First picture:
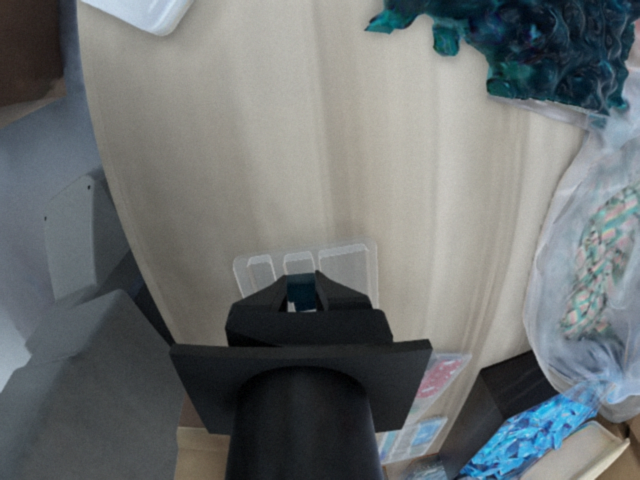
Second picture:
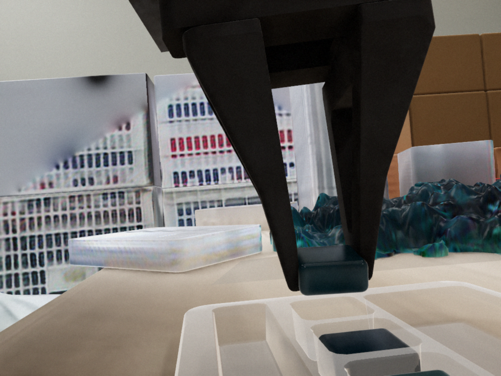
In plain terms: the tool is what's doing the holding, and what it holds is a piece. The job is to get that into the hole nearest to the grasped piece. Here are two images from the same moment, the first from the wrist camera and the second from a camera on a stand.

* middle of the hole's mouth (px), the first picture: (300,273)
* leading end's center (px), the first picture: (300,282)
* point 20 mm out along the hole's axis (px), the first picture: (302,290)
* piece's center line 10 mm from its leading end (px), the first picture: (301,293)
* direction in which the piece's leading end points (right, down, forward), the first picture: [-0.12, -0.59, 0.80]
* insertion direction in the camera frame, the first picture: [-0.11, -0.46, 0.88]
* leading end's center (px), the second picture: (328,284)
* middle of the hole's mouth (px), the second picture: (329,307)
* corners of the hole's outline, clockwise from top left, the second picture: (288,302), (350,295), (378,313), (304,321)
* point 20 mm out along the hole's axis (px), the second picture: (325,244)
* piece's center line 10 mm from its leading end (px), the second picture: (327,253)
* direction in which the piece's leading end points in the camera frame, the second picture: [0.06, 0.99, 0.13]
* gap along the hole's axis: 0.0079 m
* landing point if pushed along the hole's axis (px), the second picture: (330,309)
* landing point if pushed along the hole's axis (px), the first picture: (300,276)
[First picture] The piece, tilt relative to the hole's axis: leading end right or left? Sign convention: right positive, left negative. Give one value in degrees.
-1
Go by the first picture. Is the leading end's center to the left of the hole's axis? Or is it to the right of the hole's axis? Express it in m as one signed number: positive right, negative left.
-0.0003
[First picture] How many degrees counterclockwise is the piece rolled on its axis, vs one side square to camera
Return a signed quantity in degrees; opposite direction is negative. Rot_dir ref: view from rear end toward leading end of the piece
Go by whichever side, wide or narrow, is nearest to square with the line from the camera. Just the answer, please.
-1
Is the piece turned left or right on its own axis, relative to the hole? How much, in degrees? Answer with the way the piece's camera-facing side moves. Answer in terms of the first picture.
right, 6°
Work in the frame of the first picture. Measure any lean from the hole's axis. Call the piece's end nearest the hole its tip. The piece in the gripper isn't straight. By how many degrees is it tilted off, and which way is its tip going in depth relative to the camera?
9°, tip toward the camera
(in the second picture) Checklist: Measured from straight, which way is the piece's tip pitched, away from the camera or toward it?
The tip is pitched 8° away from the camera.
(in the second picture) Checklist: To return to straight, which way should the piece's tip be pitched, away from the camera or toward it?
The tip should be pitched 8° toward the camera.
